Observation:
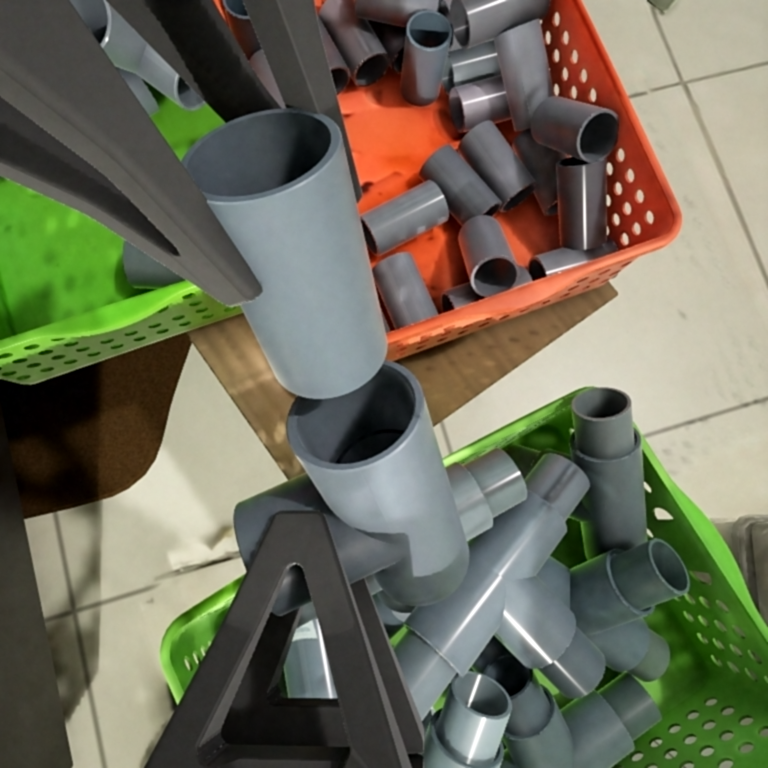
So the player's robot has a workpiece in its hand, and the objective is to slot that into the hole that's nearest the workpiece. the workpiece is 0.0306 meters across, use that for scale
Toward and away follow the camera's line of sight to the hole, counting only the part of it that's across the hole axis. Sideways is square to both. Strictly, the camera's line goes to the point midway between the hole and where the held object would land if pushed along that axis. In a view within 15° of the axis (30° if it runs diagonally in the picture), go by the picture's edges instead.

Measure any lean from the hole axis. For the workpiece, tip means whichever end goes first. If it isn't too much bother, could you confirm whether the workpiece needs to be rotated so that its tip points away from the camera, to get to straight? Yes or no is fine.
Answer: No

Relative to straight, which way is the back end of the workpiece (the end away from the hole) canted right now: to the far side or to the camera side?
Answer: Camera side

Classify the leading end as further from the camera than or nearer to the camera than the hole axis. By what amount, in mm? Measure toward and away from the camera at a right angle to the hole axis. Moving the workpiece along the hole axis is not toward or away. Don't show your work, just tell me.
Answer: 11 mm further

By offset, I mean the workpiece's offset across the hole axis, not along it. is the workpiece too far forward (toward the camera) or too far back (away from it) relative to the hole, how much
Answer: too far back, 11 mm

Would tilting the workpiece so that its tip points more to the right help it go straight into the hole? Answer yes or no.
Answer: yes

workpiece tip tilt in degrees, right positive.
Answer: -3

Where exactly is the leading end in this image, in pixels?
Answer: (329, 351)

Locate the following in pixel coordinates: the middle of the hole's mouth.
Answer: (353, 409)

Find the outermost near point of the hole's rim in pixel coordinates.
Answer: (374, 455)

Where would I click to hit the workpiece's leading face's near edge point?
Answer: (348, 393)

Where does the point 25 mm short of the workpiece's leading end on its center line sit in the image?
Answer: (304, 280)

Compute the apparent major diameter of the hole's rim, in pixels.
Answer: 125

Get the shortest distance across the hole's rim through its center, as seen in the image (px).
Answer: 93

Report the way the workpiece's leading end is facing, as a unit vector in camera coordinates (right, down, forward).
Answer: [0.15, 0.60, 0.79]

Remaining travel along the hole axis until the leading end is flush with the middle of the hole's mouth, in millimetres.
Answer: 13 mm

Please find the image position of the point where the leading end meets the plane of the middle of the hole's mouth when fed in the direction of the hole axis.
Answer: (343, 382)

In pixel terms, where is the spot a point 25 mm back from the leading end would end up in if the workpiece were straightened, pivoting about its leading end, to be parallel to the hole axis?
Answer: (295, 276)
